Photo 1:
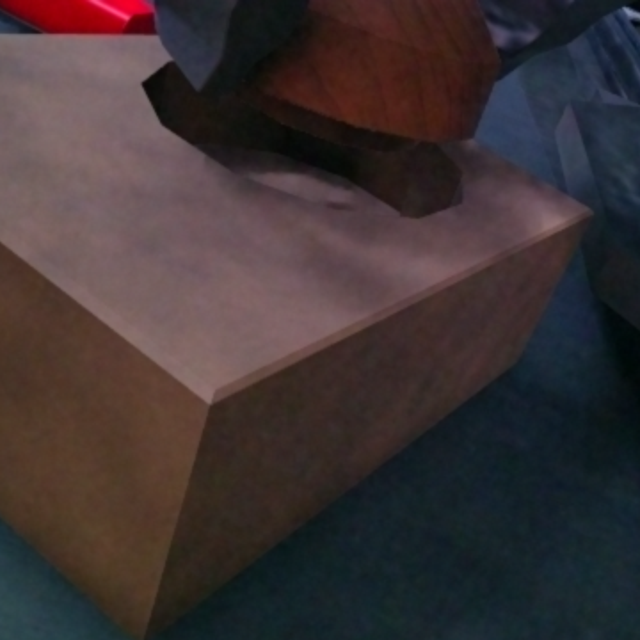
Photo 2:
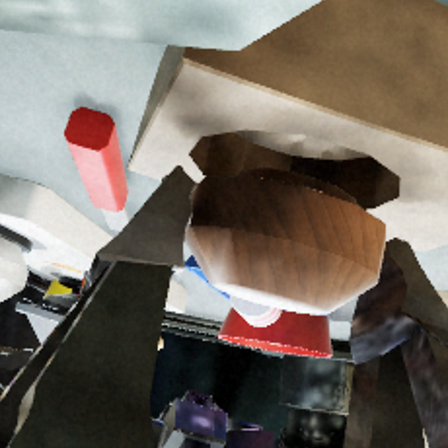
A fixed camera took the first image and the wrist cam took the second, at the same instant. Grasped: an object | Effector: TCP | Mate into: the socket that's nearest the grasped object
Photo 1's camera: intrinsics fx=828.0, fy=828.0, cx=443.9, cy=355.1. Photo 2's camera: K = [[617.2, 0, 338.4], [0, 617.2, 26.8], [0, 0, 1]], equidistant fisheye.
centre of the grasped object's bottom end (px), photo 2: (295, 192)
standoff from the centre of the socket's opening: 4 mm

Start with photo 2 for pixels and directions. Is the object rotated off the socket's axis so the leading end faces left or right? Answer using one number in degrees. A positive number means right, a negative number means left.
+4

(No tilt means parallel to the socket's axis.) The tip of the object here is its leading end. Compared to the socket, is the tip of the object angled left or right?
Right.
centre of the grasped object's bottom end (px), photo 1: (322, 110)

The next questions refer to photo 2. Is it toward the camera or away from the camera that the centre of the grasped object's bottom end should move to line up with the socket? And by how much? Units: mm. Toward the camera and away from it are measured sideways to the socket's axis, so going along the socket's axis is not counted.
0 mm
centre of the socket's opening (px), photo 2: (294, 177)
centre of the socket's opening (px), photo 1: (314, 131)
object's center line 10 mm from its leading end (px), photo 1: (342, 42)

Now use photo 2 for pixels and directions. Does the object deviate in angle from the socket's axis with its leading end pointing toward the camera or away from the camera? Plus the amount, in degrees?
1° toward
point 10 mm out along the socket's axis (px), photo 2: (287, 218)

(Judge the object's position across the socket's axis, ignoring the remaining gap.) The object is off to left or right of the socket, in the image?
Right
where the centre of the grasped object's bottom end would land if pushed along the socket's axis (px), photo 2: (298, 177)
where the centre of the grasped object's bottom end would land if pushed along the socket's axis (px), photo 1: (315, 134)

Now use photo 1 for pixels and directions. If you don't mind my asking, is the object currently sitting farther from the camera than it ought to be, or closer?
closer

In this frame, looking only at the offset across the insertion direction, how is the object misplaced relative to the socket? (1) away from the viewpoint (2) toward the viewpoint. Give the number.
2
